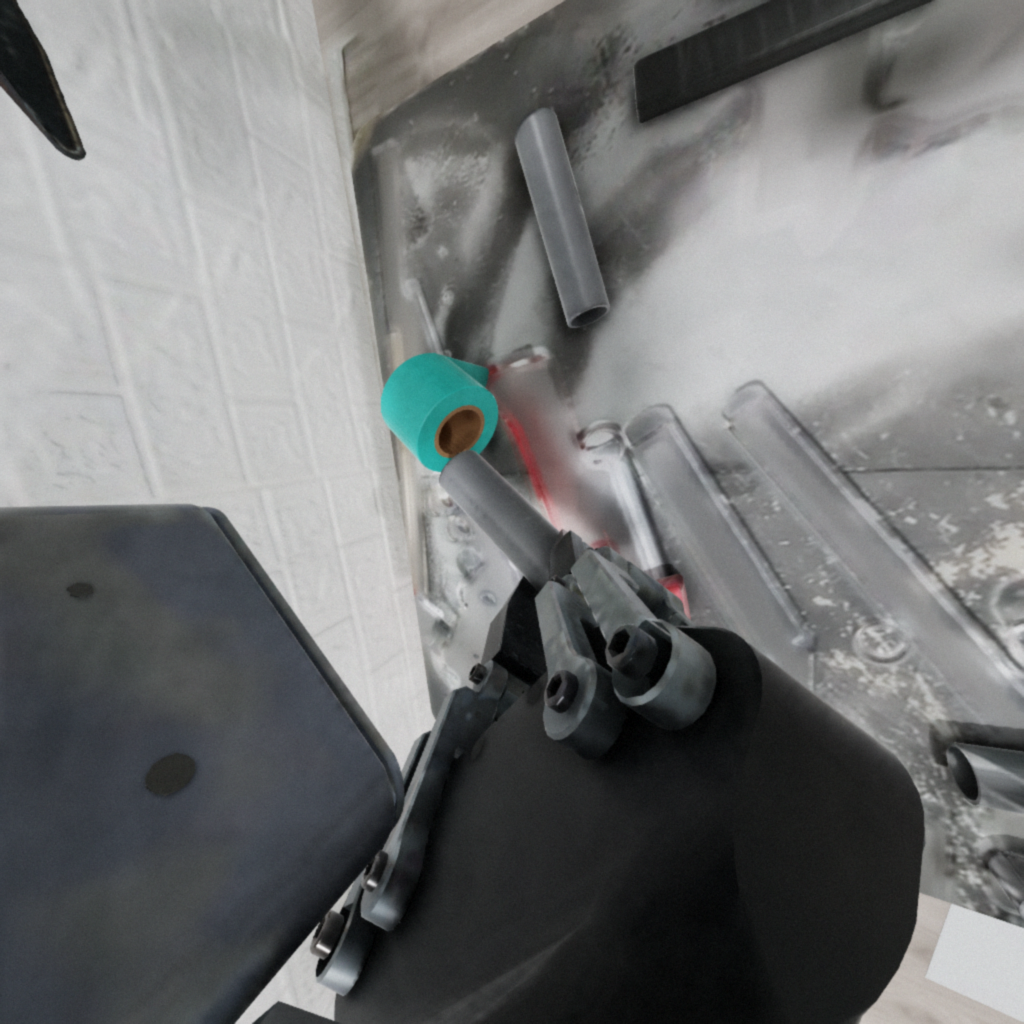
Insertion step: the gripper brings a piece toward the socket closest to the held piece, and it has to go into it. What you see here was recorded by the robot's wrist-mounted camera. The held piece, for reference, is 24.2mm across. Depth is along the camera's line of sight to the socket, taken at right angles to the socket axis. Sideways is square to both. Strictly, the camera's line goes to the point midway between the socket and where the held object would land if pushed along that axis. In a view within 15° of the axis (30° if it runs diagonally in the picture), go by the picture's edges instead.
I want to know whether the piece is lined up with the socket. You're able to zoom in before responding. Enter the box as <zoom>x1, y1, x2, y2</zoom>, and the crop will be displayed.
<zoom>390, 390, 620, 620</zoom>
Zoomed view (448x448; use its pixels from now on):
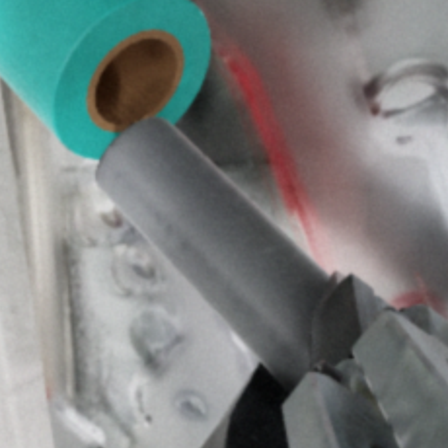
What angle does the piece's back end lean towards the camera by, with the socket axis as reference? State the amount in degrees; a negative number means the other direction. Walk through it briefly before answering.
If it were straight, the piece would be seen about 54° from end-on
It's seen about 58° from end-on
Its back end leans 58 - 54 = 4° farther from the camera, so its leading end points closer to the camera
Final answer: -4
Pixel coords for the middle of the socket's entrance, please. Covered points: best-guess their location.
(137, 83)
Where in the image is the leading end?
(135, 156)
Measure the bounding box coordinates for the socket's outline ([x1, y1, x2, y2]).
[94, 38, 176, 124]
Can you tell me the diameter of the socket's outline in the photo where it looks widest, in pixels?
99 px
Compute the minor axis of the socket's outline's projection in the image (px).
65 px
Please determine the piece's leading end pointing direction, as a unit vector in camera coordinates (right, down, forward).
[-0.66, -0.66, 0.37]
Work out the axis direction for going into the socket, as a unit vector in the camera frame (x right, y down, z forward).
[-0.64, -0.63, 0.43]
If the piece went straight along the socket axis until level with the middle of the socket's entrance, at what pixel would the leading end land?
(106, 126)
